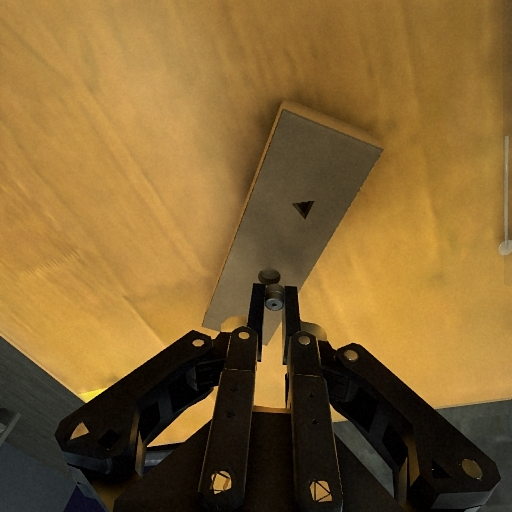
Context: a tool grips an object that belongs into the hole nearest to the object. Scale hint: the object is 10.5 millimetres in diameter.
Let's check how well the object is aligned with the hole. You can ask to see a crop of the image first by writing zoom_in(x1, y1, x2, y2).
zoom_in(220, 230, 320, 330)
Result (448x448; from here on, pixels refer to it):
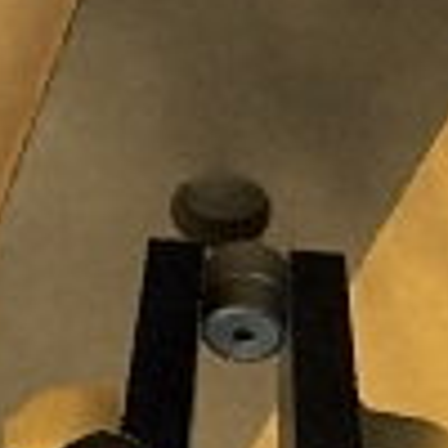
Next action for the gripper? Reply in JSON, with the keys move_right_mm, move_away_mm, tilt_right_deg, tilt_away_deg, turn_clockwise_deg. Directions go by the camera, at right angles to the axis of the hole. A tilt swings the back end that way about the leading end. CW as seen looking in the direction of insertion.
{"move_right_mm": -3.9, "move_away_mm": 6.4, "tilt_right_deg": 0, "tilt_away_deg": -5, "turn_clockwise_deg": 0}
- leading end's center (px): (247, 268)
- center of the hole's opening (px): (220, 211)
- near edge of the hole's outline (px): (223, 171)
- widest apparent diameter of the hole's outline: 101 px
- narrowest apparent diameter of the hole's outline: 78 px
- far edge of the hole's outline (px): (218, 250)
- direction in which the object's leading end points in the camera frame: [0.09, -0.66, 0.75]
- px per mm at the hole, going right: 7.3
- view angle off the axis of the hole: 39.5°
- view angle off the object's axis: 47.2°
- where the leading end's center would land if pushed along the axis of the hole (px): (251, 177)
